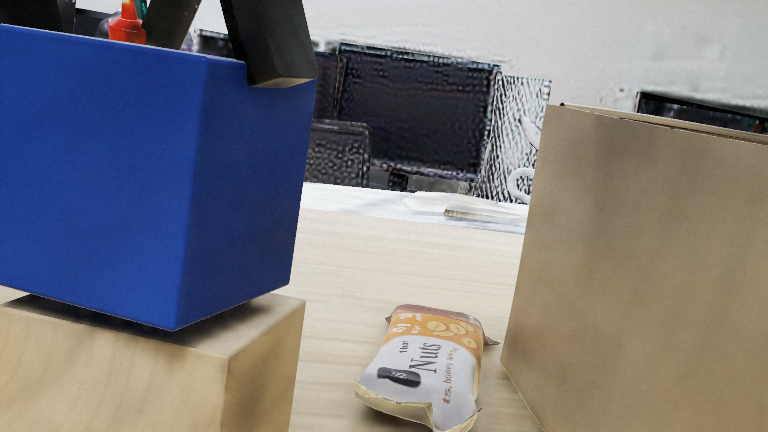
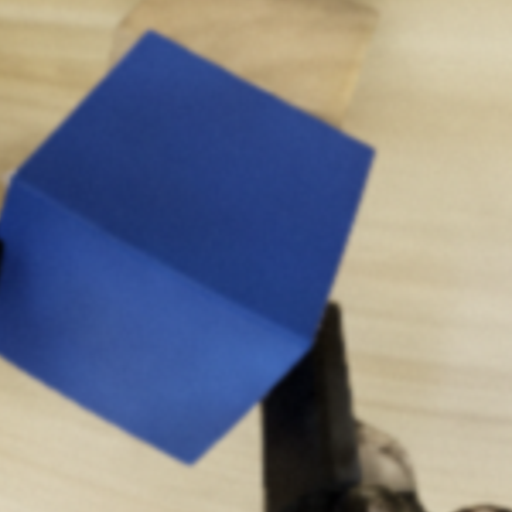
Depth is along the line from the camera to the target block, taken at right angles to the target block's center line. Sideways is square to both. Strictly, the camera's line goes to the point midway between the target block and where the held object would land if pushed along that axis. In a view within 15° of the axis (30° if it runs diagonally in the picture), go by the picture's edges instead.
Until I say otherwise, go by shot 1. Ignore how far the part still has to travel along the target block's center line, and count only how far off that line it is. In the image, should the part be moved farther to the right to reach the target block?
Yes
